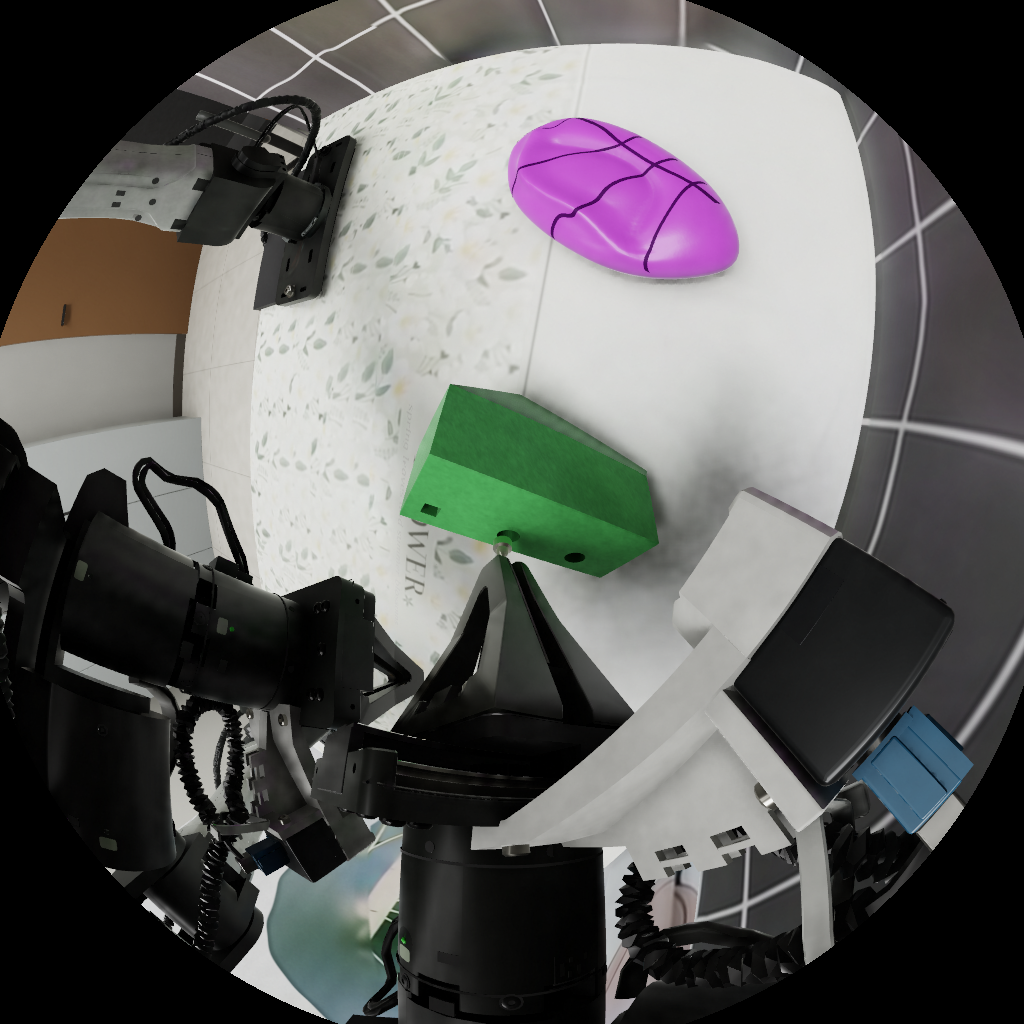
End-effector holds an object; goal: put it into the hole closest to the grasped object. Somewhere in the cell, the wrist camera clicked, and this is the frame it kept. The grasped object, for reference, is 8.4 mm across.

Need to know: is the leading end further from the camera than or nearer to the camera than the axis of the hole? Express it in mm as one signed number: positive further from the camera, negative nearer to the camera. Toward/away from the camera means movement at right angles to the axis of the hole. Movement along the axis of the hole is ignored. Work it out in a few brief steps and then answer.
Leading end at (502, 542), hole at (508, 536)
Gap along the axis ≈ 8.9 mm
Pushed straight in, it lands at (503, 525)
Its miss has a component of 10.4 px nearer to the camera
Scale that way ≈ 1.13 px/mm
Offset = 10.4 / 1.13 = 9.2 mm
=> -9.2
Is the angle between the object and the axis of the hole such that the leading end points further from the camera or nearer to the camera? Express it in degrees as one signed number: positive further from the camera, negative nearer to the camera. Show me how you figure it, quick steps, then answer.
If it were straight, the object would be seen about 60° from end-on
It's seen about 47° from end-on
Its back end leans 60 - 47 = 13° nearer to the camera, so its leading end points further from the camera
=> 13
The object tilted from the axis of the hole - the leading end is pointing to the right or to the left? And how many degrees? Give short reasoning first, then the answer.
Leading end at (502, 542)
10 mm back along its center line: (502, 559)
If it were straight, that would be at (500, 562)
The difference has a component of 1.3 px to the right
At about 2.33 px/mm, that's 1.3 / 2.33 = 0.6 mm
Its back end leans asin(0.6 / 10) = 3° that way, so its leading end points to the left
=> left, 3°
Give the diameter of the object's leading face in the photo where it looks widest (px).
19 px
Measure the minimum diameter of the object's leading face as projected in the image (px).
13 px
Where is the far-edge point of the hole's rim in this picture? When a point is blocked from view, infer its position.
(507, 542)
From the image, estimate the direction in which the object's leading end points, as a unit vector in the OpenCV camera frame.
[-0.01, -0.67, 0.74]
